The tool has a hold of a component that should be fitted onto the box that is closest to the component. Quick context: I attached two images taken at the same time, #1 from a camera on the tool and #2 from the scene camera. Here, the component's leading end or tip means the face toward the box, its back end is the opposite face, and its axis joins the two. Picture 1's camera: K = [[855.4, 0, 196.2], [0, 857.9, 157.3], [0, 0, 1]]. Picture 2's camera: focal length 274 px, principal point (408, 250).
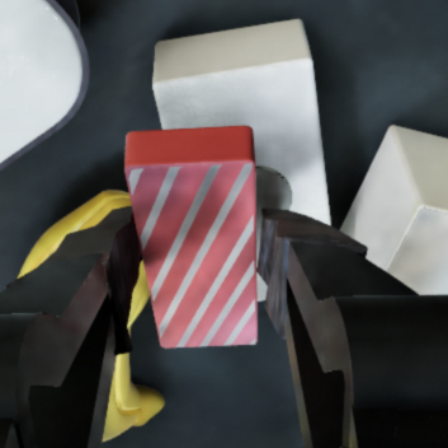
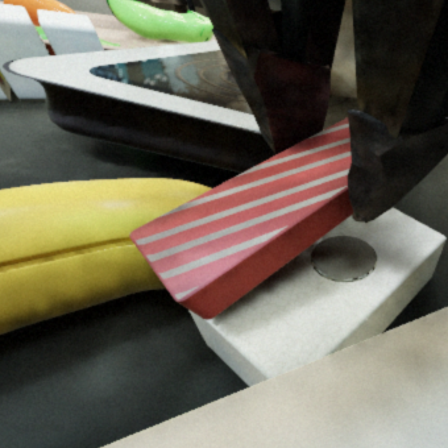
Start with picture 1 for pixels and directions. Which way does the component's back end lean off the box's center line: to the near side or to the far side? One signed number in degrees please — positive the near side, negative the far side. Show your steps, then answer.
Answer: Leading end at (200, 234)
10 mm back along its center line: (200, 272)
If it were straight, that would be at (200, 263)
The difference has a component of 10.3 px to the far side
At about 3.47 px/mm, that's 10.3 / 3.47 = 3.0 mm
Its back end leans asin(3.0 / 10) = 17° that way, so its leading end points to the near side
Answer: -17
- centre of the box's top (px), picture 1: (253, 200)
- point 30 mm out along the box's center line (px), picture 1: (262, 285)
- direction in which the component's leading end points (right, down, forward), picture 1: [-0.02, -0.78, 0.63]
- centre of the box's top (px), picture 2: (345, 256)
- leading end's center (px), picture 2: (317, 198)
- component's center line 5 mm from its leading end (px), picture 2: (312, 184)
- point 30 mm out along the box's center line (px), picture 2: (352, 158)
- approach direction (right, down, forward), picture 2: [-0.20, 0.74, 0.64]
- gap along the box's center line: 12.5 mm
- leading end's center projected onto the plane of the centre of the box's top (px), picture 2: (318, 232)
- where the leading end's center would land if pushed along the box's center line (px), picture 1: (199, 201)
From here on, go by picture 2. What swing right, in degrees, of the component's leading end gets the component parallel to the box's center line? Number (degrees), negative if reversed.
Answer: -13
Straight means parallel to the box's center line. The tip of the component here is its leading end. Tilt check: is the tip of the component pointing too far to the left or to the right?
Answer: right
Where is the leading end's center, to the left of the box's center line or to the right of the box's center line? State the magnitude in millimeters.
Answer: left, 8.1 mm
